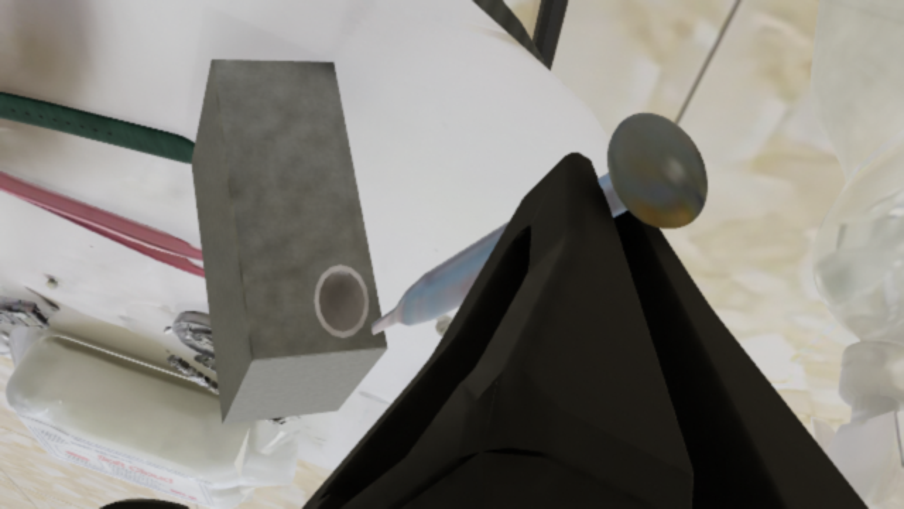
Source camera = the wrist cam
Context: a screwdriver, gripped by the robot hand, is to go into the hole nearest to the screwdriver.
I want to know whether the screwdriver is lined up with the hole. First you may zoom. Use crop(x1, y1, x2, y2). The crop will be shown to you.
crop(300, 260, 490, 450)
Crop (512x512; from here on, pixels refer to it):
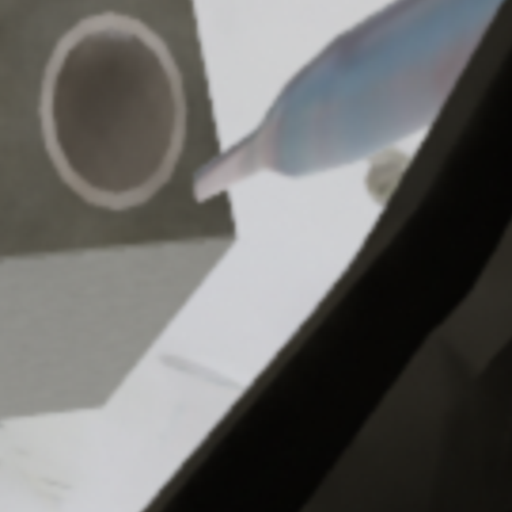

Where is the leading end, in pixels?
(199, 185)

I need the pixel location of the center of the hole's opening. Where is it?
(114, 109)

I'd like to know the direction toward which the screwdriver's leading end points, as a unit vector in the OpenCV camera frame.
[-0.43, 0.26, 0.86]

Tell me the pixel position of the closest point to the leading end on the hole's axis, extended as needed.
(120, 99)

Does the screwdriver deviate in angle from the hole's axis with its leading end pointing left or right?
Left

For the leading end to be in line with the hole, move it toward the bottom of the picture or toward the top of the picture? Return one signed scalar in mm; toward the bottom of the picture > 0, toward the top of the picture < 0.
-7.1

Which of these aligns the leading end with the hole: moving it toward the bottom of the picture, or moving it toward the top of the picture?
Up

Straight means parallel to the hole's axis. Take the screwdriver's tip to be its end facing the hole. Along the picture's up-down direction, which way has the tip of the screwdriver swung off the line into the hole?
Upward

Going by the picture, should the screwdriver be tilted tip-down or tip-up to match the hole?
tip-down

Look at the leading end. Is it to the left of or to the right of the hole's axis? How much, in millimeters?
Right, 7.3 mm

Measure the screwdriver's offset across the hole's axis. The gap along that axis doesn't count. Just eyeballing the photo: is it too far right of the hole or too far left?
It's too far right.
